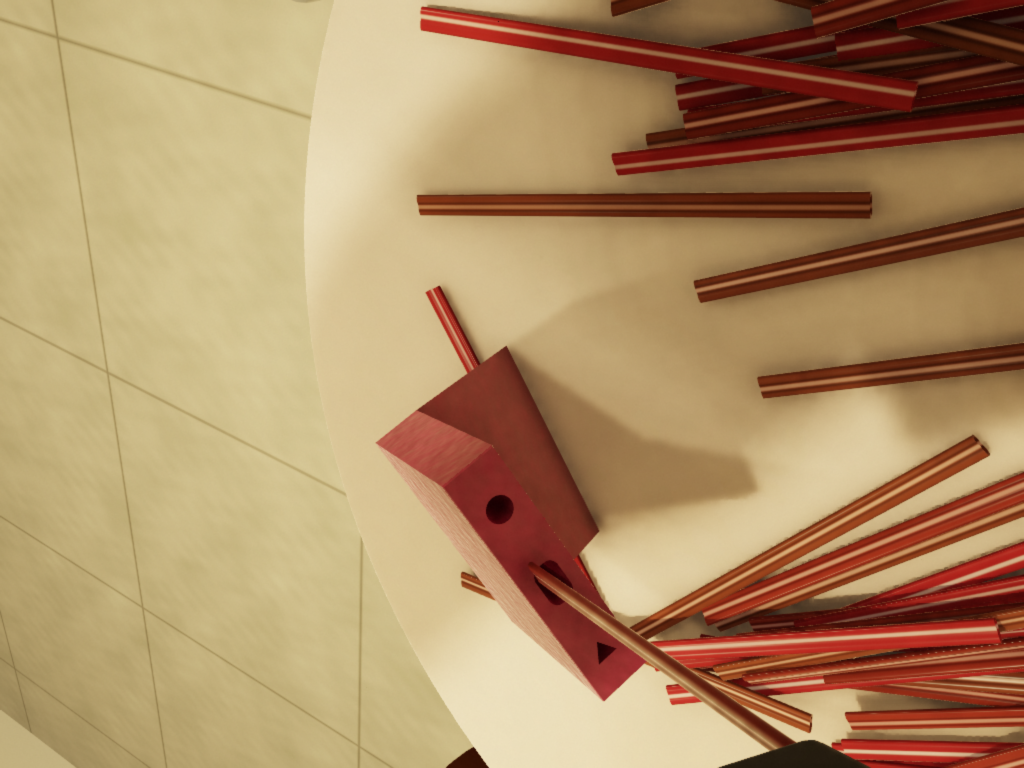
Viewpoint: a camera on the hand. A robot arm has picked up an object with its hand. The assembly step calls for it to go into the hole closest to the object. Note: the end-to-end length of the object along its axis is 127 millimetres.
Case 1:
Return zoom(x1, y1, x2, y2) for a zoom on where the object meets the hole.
zoom(450, 470, 620, 640)
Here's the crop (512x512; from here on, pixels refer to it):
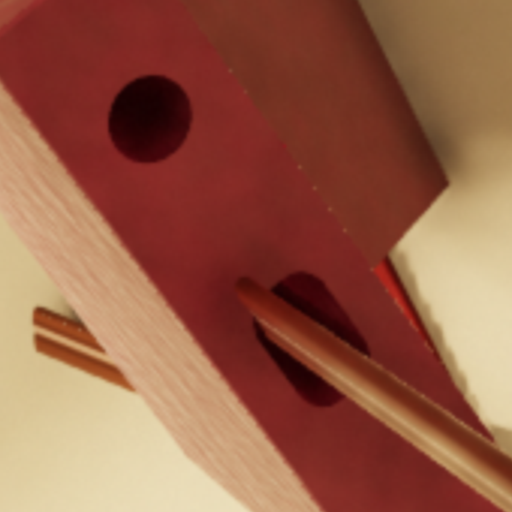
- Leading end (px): (263, 310)
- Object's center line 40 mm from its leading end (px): (475, 461)
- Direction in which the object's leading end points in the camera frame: [-0.29, -0.04, 0.96]
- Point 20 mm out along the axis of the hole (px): (435, 427)
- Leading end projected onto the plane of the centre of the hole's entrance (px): (257, 306)
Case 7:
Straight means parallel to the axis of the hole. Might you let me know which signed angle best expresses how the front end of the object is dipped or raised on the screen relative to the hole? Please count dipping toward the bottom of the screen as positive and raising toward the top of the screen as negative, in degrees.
+4°
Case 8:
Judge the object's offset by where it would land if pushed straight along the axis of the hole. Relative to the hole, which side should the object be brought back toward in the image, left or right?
Right
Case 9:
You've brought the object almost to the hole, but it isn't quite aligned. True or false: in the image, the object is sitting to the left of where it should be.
True
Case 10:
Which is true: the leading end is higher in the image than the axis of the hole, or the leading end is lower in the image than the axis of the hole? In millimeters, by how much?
Higher, 3.0 mm
